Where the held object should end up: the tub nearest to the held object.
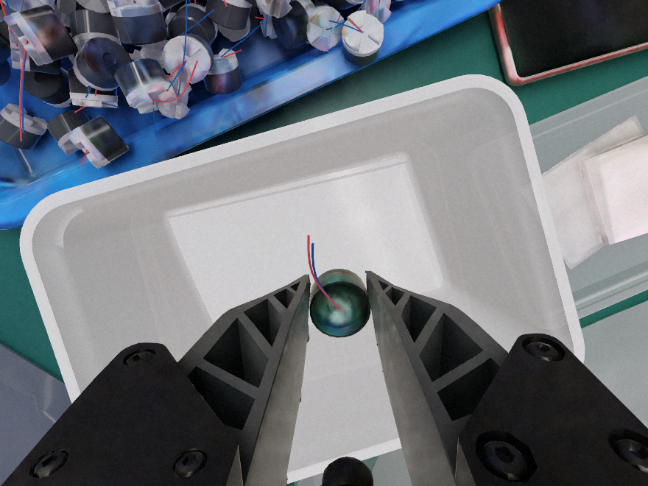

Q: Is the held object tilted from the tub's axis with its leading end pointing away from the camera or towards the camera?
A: towards
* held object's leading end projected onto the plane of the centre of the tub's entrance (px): (337, 286)
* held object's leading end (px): (338, 294)
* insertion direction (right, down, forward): [-0.04, -0.05, 1.00]
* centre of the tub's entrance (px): (313, 293)
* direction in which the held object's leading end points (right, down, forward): [-0.04, -0.21, 0.98]
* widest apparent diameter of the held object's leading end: 56 px
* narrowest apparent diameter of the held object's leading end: 52 px
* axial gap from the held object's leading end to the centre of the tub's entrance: 10.0 mm
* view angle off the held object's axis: 26°
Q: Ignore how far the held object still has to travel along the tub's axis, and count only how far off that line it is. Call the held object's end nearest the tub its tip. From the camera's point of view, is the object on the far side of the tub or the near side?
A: The near side
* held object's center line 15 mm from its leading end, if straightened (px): (341, 308)
